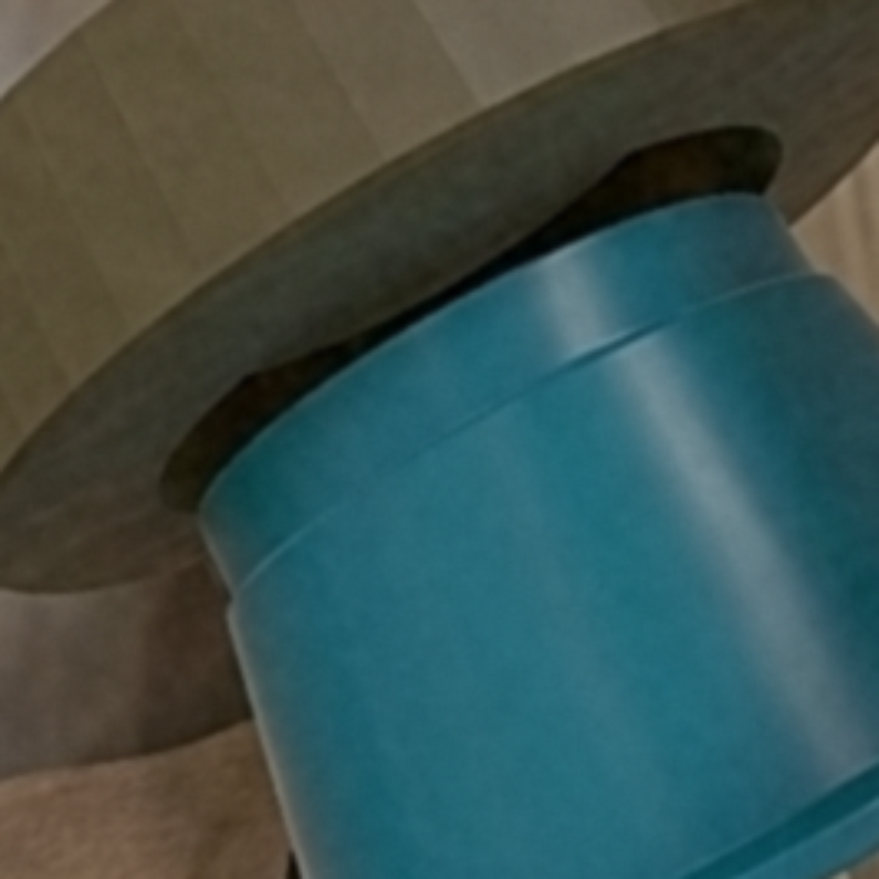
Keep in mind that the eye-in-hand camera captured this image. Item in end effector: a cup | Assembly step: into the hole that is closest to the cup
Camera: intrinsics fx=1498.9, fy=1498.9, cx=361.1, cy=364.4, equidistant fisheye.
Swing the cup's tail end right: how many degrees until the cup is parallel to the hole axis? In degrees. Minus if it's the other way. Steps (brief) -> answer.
Leading end at (494, 379)
30 mm back along its center line: (669, 698)
If it were straight, that would be at (674, 695)
The difference has a component of 5.7 px left
At about 12.44 px/mm, that's 5.7 / 12.44 = 0.5 mm
Its tail end leans asin(0.5 / 30) = 1° that way, so its leading end points right
=> 1

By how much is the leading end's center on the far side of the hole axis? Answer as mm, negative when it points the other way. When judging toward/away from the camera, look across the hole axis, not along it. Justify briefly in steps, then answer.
Leading end at (494, 379), hole at (480, 336)
Gap along the axis ≈ 4.5 mm
Pushed straight in, it lands at (467, 333)
Its miss has a component of 8.4 px towards the camera
Scale that way ≈ 2.63 px/mm
Offset = 8.4 / 2.63 = 3.2 mm
=> -3.2

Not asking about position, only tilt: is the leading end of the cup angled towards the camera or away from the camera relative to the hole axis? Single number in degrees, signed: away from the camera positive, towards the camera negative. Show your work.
If it were straight, the cup would be seen about 79° from end-on
It's seen about 78° from end-on
Its tail end leans 79 - 78 = 1° towards the camera, so its leading end points away from the camera
=> 1

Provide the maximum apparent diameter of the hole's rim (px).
717 px

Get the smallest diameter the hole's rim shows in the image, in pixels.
166 px

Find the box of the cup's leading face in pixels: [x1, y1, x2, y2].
[195, 193, 774, 537]

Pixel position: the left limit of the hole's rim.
(177, 511)

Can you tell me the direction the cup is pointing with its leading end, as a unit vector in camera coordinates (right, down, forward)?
[-0.45, -0.85, 0.26]
